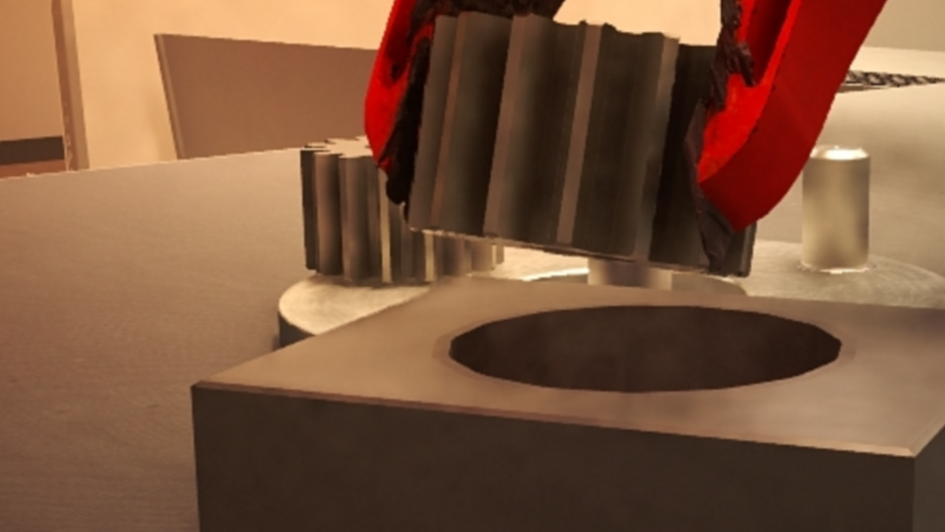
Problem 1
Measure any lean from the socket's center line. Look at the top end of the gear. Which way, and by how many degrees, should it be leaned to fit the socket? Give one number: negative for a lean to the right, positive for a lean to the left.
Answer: +9°

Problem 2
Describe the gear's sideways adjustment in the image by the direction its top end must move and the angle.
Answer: Left, 9°

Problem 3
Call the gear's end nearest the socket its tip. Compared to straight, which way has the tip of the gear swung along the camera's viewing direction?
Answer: Toward the camera

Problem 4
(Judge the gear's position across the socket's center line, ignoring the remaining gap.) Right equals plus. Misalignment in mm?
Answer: -8.1 mm

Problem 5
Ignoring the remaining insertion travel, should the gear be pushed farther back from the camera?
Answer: No.
